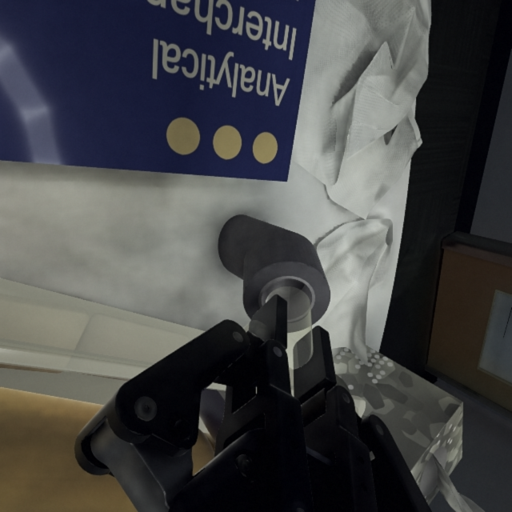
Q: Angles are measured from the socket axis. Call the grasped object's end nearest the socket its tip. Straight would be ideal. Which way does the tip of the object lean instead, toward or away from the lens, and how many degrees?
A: Away from the lens, 2°
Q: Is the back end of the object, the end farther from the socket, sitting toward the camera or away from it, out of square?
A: Toward the camera
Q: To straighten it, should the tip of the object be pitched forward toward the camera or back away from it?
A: The tip should be pitched forward toward the camera.
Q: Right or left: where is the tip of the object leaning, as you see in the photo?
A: right
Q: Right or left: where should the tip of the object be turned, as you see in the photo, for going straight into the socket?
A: left
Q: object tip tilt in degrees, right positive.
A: 6
